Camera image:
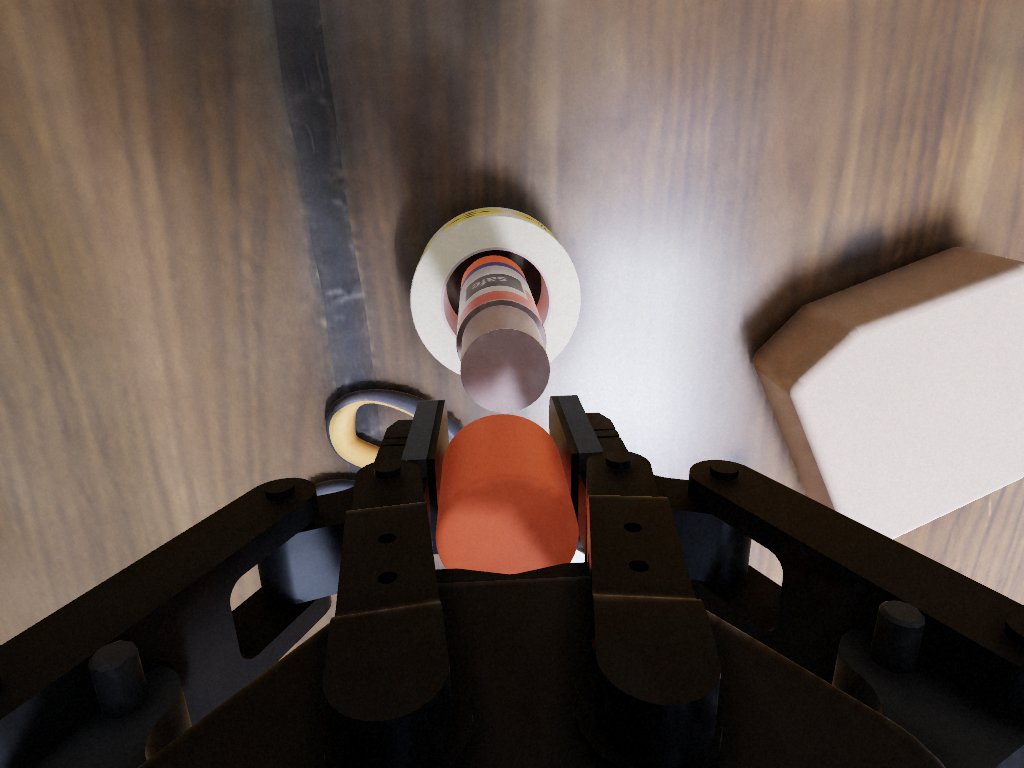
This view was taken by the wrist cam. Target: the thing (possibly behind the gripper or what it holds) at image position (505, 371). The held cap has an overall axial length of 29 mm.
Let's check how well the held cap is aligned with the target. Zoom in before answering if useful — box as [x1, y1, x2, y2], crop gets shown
[330, 240, 680, 590]
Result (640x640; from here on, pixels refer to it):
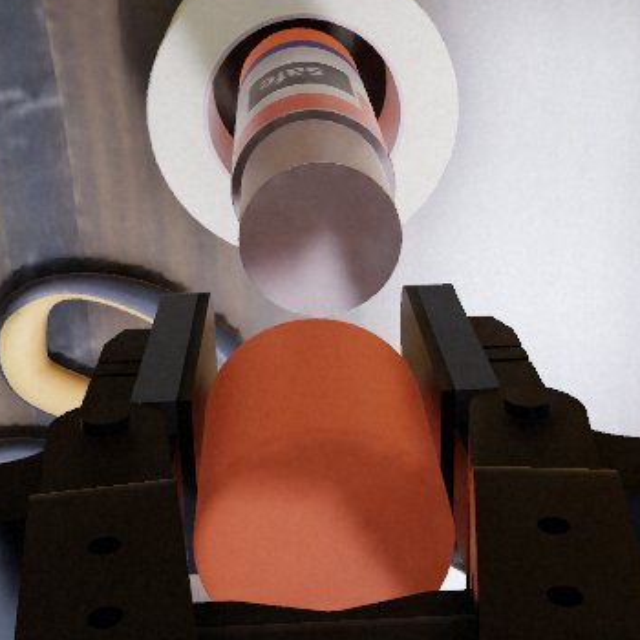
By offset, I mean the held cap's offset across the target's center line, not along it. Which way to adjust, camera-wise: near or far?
Near.
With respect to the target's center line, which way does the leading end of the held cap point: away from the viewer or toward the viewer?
Away
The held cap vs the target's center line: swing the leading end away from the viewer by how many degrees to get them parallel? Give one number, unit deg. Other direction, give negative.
-2
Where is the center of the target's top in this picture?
(320, 241)
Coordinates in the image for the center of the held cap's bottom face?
(314, 418)
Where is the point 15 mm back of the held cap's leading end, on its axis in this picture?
(319, 480)
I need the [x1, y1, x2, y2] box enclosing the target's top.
[237, 161, 403, 316]
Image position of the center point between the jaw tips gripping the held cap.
(310, 372)
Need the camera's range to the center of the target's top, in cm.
16.5 cm
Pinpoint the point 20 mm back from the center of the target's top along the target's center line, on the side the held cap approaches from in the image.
(328, 295)
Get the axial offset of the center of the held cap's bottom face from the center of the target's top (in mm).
30
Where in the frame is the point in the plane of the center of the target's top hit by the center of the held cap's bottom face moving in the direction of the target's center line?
(305, 318)
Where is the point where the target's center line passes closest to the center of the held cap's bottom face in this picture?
(332, 328)
